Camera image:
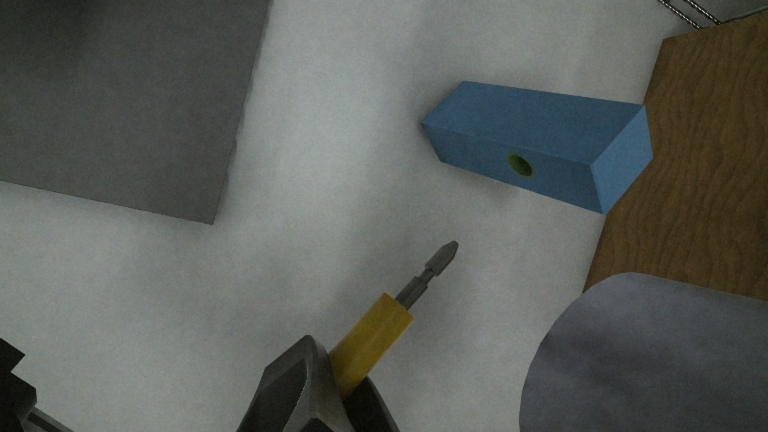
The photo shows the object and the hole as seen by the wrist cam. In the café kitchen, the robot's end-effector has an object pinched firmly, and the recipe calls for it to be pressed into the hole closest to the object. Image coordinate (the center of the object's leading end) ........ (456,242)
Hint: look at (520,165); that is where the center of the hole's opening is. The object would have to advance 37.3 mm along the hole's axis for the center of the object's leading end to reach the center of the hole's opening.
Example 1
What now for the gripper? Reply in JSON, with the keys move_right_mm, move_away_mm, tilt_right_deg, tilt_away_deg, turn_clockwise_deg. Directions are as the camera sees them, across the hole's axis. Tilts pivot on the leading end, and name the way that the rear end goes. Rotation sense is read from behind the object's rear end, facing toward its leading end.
{"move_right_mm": -2.0, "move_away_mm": -1.9, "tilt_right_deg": -1, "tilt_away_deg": -3, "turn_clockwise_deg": 0}

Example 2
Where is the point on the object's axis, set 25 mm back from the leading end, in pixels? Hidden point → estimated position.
(408,296)

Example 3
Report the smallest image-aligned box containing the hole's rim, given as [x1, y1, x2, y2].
[509, 155, 531, 176]

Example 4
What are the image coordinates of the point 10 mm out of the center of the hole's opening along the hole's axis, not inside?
(503,184)

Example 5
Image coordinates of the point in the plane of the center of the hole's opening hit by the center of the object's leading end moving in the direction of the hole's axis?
(522,171)
